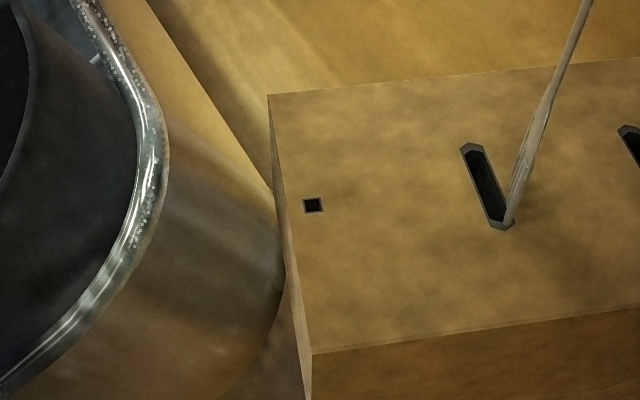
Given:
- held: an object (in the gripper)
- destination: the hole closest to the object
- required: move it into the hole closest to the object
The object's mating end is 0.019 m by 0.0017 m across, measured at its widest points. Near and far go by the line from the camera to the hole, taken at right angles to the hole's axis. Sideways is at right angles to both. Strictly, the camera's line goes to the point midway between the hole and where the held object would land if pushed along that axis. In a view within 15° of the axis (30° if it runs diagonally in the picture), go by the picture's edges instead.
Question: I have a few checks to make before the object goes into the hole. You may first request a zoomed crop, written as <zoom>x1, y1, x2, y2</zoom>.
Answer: <zoom>300, 0, 640, 340</zoom>
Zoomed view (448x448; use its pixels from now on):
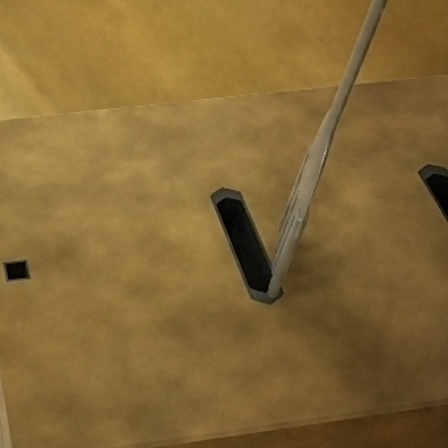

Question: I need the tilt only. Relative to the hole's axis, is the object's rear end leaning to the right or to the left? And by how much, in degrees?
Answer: 1° right

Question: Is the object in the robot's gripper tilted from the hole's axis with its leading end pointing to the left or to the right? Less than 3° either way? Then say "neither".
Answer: neither

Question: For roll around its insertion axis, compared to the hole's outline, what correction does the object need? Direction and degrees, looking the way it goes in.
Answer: Counterclockwise 27°

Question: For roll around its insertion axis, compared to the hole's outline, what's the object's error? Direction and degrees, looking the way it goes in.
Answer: Clockwise 27°

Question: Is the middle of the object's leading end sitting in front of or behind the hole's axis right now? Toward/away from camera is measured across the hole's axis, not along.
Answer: In front

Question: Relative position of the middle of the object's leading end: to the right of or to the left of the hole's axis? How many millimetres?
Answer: 6.1 mm right

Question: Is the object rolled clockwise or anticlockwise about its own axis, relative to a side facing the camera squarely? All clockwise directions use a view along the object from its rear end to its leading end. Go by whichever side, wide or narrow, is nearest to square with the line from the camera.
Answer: Anticlockwise

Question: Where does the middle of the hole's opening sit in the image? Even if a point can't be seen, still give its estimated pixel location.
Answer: (245, 242)

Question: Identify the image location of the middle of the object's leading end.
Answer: (277, 259)

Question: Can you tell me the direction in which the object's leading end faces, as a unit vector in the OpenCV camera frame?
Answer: [-0.03, 0.62, 0.79]

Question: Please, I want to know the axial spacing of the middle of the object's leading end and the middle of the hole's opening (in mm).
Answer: 1.2

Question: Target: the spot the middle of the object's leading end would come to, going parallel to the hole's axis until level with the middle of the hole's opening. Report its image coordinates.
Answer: (276, 264)
